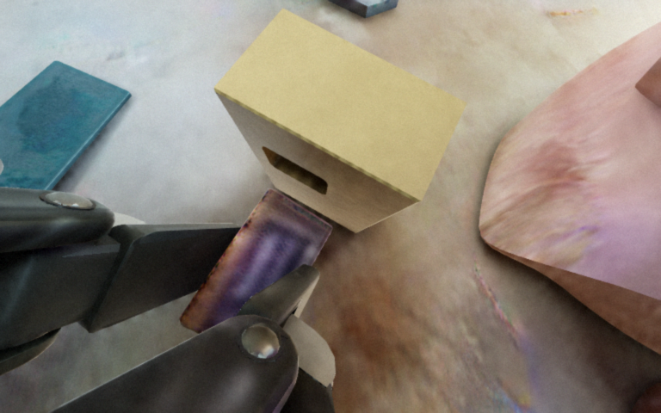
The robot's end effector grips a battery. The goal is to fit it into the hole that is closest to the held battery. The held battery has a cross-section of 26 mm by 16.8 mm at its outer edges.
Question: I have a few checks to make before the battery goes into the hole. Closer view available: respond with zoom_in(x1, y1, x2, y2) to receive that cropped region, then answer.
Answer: zoom_in(160, 120, 410, 370)
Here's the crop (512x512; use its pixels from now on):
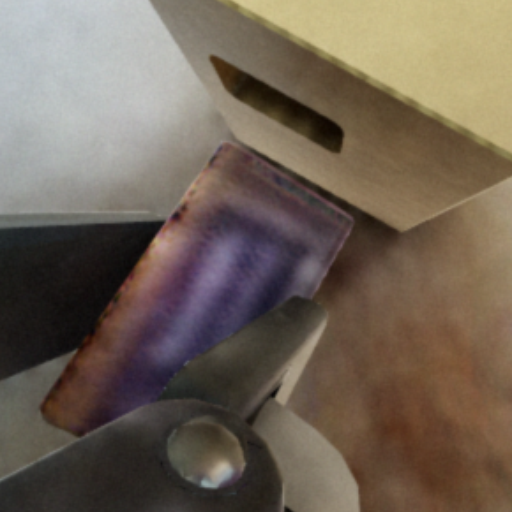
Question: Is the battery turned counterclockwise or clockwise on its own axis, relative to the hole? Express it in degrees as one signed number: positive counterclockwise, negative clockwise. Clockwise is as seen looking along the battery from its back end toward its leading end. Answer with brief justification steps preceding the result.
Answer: Across its leading end, its midline runs from (223, 143) to (345, 220)
Matched to the hole, that would run from (225, 148) to (349, 219)
So it's rolled about 15° clockwise
=> -15
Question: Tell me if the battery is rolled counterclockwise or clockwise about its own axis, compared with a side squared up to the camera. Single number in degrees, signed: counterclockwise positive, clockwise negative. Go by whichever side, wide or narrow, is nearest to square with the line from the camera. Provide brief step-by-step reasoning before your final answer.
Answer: Across its leading end, its midline runs from (223, 143) to (345, 220)
Square to the camera, that would run from (223, 145) to (347, 220)
So it's rolled about 5° clockwise
=> -5
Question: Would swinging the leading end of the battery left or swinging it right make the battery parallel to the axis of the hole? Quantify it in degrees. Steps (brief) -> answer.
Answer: Leading end at (286, 183)
30 mm back along its center line: (190, 337)
If it were straight, that would be at (191, 337)
The difference has a component of 1.3 px left
At about 6.16 px/mm, that's 1.3 / 6.16 = 0.2 mm
Its back end leans asin(0.2 / 30) = 0° that way
=> 0 degrees
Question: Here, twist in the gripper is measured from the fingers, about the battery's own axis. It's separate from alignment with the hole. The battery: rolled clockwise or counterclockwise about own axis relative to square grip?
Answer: Clockwise
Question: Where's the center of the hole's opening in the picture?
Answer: (279, 108)
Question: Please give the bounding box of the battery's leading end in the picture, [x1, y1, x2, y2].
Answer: [222, 134, 360, 221]
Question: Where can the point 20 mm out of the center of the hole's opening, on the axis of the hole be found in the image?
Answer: (219, 199)
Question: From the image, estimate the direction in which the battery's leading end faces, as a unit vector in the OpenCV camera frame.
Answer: [0.49, -0.84, 0.24]
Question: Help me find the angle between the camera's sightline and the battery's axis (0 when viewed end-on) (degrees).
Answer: 81 degrees
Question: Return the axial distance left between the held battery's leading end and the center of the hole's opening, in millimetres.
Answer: 11.6 mm
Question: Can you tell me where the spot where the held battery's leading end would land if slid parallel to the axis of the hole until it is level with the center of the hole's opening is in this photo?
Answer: (319, 131)
